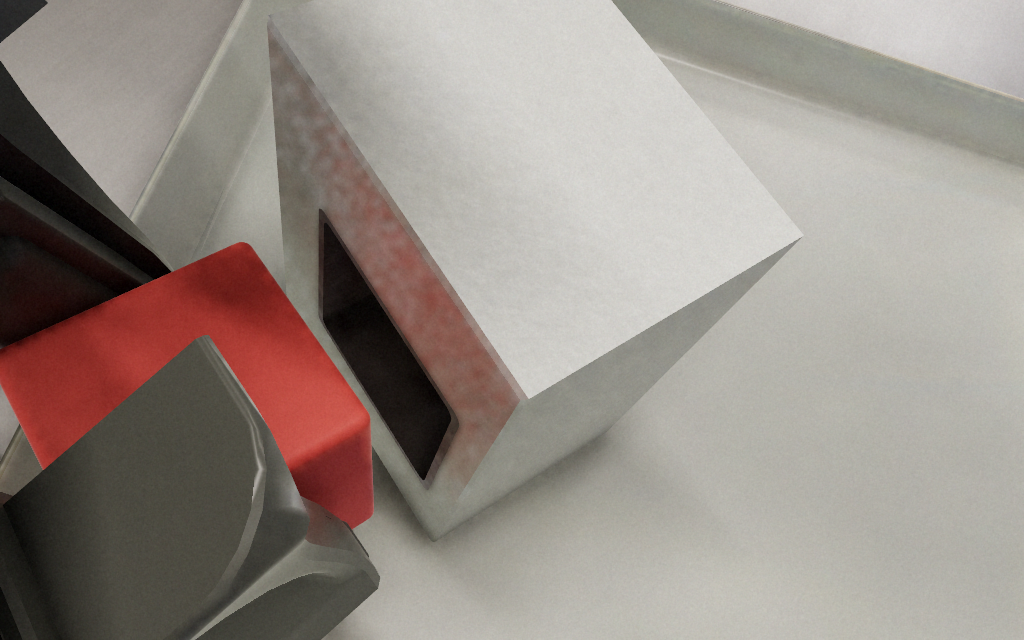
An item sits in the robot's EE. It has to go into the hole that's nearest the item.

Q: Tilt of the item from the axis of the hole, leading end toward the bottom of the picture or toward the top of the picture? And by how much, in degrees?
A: 1° up

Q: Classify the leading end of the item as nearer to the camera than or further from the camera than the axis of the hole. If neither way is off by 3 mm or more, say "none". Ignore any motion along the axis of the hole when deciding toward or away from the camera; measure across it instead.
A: Nearer

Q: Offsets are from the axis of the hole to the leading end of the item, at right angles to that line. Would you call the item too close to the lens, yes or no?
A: Yes

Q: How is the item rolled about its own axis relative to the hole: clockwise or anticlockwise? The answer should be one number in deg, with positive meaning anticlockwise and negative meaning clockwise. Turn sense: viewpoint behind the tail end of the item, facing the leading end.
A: 9

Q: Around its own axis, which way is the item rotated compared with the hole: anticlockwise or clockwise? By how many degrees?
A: 9° anticlockwise

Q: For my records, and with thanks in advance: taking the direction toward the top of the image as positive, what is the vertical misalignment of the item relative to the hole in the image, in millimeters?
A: +2 mm

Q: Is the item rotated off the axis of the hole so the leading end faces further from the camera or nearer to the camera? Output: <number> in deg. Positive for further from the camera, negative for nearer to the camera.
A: 1

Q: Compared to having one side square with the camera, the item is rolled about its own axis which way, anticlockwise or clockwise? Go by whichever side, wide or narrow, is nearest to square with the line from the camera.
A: Anticlockwise

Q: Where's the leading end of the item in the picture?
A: [316, 384]

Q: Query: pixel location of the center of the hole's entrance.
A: [378, 362]

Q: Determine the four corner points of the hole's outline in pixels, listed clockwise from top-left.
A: [324, 218], [452, 416], [423, 482], [322, 321]

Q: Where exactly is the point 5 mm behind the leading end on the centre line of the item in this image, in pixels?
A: [287, 399]

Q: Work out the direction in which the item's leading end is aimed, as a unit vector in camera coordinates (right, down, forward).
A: [0.80, -0.45, 0.40]

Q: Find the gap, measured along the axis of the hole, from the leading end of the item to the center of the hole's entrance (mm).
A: 11

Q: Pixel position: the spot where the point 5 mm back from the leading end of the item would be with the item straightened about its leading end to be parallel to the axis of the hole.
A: [287, 399]

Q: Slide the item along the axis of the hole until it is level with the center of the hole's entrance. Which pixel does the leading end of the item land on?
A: [378, 351]
